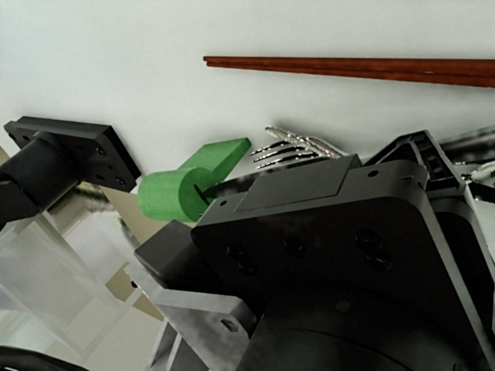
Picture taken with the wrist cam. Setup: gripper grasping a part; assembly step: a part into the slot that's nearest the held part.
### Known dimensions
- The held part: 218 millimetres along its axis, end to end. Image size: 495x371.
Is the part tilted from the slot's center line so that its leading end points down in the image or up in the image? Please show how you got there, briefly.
Leading end at (201, 195)
50 mm back along its center line: (261, 183)
If it were straight, that would be at (256, 193)
The difference has a component of 10.2 px up in the image
At about 1.78 px/mm, that's 10.2 / 1.78 = 5.7 mm
Its tail end leans asin(5.7 / 50) = 7° that way, so its leading end points down in the image
Answer: Down

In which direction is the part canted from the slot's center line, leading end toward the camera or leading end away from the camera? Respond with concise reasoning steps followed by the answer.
If it were straight, the part would be seen about 37° from end-on
It's seen about 43° from end-on
Its tail end leans 43 - 37 = 6° away from the camera, so its leading end points toward the camera
Answer: Toward

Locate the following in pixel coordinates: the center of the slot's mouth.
(201, 195)

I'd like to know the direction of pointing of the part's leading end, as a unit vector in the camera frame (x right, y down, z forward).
[-0.74, 0.15, 0.65]

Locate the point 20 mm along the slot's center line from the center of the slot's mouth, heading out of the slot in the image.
(221, 194)

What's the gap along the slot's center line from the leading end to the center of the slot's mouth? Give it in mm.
3.0 mm

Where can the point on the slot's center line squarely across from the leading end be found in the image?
(204, 195)

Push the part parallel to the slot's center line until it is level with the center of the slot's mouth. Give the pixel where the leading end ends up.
(199, 195)
